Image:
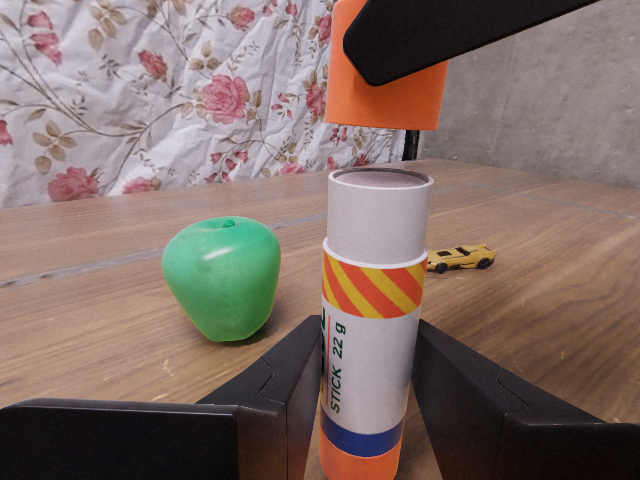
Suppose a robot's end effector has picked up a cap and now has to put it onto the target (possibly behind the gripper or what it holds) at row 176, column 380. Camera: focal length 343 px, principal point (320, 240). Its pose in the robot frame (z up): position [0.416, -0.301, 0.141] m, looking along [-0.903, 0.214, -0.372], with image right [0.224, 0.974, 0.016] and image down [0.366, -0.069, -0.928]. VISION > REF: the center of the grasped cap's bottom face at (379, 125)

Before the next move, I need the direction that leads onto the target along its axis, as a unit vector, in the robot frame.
[0.00, 0.00, -1.00]
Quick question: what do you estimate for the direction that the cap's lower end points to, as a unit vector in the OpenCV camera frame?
[-0.06, 0.93, 0.36]
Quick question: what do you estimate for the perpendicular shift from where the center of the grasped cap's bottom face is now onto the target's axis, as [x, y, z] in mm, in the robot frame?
[7.5, -2.0, 0.0]
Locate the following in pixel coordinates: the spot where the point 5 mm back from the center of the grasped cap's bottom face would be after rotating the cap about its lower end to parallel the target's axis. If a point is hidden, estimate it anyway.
(381, 103)
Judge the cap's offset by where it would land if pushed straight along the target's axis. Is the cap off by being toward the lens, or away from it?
Away from the lens, 7.7 mm.
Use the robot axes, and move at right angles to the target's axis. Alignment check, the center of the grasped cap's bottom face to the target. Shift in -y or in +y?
-y
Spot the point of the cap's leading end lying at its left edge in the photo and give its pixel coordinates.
(325, 121)
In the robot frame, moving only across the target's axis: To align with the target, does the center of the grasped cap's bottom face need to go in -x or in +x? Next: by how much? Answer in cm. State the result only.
0.75 cm +x
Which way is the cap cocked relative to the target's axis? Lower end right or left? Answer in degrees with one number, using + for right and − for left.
-3
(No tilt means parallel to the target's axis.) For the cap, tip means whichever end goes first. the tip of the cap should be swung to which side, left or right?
right
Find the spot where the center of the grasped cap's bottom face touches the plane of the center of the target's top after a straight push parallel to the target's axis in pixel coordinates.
(376, 170)
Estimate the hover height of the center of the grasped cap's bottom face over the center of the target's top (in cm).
1.10
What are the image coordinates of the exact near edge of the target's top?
(379, 187)
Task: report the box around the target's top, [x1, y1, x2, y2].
[328, 167, 433, 188]
